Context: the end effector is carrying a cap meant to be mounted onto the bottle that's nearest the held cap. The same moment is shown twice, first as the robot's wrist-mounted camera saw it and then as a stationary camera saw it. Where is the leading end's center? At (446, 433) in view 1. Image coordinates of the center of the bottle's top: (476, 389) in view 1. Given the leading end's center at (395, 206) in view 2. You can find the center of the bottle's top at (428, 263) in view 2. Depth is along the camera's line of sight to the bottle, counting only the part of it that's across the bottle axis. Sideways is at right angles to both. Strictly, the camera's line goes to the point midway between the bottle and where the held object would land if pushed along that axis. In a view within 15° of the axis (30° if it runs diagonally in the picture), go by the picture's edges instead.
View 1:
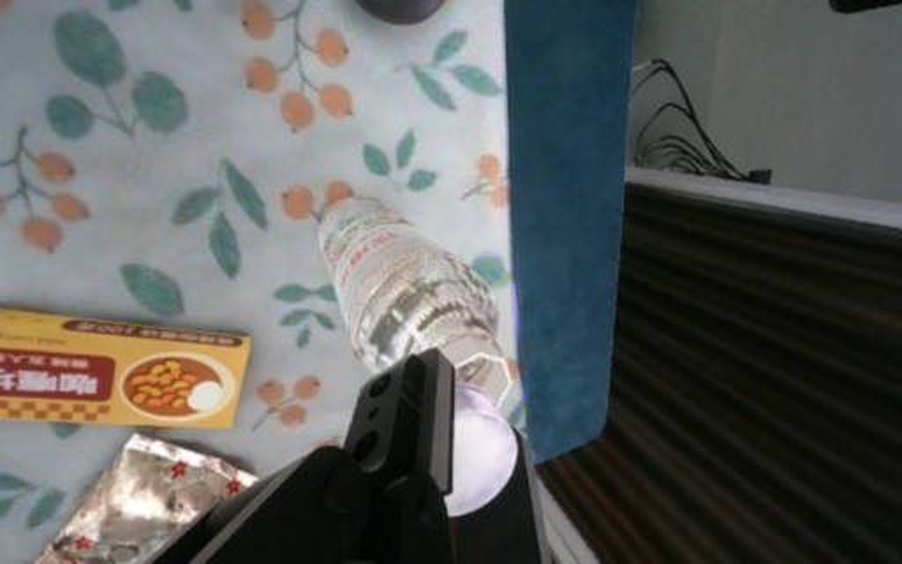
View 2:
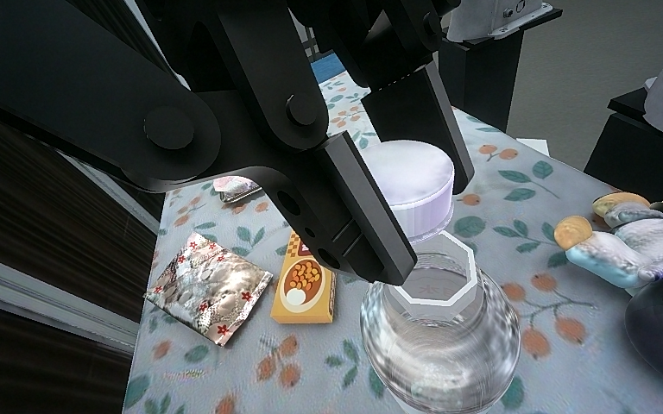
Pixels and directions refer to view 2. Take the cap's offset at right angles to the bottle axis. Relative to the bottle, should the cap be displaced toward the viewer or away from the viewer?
Toward the viewer
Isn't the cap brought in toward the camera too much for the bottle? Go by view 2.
No
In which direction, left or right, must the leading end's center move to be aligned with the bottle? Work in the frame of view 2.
Right
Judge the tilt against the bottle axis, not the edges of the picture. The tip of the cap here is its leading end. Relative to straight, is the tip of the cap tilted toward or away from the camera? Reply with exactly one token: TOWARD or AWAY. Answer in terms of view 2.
TOWARD
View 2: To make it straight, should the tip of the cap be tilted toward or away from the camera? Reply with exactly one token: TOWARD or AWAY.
AWAY
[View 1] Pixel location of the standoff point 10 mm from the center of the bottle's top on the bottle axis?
(490, 409)
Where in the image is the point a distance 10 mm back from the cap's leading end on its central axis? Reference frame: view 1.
(457, 457)
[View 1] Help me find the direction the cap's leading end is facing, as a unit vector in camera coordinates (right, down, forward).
[-0.31, -0.26, 0.92]
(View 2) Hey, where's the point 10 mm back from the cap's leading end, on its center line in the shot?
(393, 179)
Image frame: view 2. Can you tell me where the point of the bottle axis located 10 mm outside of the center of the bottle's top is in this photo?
(426, 244)
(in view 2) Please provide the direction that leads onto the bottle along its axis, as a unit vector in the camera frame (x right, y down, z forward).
[0.29, 0.66, 0.69]
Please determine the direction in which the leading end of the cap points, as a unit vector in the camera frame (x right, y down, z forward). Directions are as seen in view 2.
[0.22, 0.73, 0.65]
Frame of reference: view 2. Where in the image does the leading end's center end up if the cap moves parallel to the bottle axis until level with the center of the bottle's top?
(400, 230)
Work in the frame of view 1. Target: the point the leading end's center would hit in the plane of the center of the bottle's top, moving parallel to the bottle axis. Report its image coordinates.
(431, 406)
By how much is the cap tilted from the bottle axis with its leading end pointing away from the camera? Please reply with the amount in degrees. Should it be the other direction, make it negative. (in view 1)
6
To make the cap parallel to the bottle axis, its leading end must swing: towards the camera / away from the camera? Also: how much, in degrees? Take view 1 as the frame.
Towards, 6°
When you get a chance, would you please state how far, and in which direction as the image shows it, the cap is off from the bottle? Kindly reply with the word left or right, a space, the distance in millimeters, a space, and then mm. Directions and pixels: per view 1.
left 14.0 mm
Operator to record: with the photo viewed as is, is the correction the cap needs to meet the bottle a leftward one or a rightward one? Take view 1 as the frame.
Rightward
